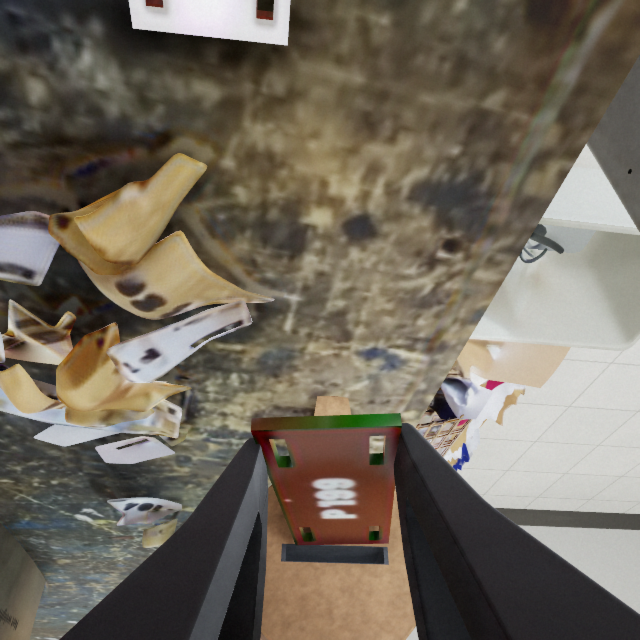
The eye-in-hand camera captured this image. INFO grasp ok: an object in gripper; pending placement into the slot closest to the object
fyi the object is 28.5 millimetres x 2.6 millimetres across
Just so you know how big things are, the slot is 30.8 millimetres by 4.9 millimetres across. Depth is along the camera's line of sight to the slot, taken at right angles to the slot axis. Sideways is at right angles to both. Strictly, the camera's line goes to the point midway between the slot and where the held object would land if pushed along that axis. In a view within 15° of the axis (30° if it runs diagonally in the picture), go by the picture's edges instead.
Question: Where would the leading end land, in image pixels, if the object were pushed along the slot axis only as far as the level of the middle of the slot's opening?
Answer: x=339, y=545

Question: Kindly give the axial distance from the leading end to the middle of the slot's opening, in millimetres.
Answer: 5.4 mm

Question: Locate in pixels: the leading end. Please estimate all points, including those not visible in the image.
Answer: x=341, y=540

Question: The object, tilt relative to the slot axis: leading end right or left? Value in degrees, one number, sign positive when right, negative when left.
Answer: 7

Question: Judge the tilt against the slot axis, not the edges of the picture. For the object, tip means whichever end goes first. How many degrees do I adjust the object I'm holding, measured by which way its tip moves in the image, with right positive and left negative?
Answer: -7°

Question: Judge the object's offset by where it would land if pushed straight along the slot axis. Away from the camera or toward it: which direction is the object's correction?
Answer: Toward the camera.

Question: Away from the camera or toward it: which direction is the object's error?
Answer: Away from the camera.

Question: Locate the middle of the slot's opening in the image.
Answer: x=335, y=554

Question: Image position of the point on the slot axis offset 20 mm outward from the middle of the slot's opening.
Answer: x=342, y=532

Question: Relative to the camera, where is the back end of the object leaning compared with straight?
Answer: Toward the camera

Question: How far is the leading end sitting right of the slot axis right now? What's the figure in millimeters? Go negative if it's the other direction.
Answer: 0.5

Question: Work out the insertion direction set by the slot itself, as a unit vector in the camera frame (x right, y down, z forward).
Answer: [-0.09, 0.64, 0.76]

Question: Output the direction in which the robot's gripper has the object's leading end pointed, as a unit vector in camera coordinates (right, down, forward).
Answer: [0.07, 0.61, 0.79]

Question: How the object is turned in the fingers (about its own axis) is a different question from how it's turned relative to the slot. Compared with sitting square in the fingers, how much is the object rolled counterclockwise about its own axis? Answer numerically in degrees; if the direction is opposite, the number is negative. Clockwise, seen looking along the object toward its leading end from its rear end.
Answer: -2

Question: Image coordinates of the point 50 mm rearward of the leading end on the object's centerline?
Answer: x=333, y=480
